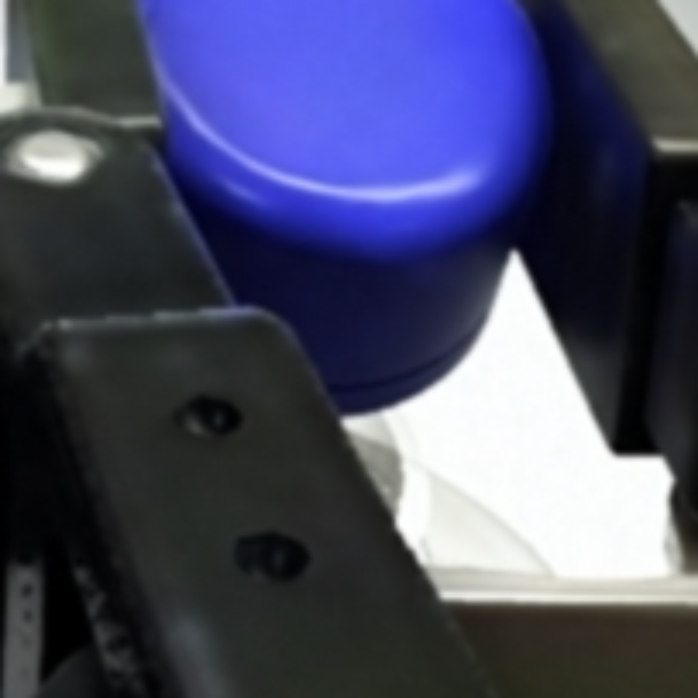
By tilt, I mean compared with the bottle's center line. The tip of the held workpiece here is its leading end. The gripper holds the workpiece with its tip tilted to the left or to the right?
The tip is tilted to the left.
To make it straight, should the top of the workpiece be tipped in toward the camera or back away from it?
It should be tipped 4.4 degrees in toward the camera.
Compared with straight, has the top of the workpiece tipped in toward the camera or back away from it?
It has tipped 4.4 degrees back away from the camera.
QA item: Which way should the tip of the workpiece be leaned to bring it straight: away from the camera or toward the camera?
The tip should be leaned 4.4° away from the camera.
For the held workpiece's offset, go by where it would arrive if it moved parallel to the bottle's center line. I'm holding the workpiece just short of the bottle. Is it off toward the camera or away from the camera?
It's off away from the camera.
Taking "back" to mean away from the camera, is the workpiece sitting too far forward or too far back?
too far back
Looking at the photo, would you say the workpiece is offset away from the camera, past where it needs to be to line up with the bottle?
Yes
